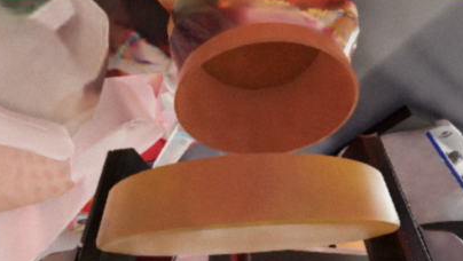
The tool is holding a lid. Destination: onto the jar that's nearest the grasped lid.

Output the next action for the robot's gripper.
Swing the lid's back end 7.1° nearer to the camera, pivoting on its leading end. Move the lid 9 mm to the right. Then push it straight on.
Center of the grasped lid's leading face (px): (248, 201)
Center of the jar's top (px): (266, 112)
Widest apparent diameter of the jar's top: 186 px
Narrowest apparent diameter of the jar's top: 118 px
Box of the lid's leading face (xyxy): [108, 152, 383, 222]
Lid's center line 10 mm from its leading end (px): (250, 238)
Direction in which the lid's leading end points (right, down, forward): [-0.06, -0.80, 0.60]
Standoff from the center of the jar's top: 35 mm
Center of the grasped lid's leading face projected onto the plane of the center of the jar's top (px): (244, 113)
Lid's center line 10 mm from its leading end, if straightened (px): (249, 237)
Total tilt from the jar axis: 7.1°
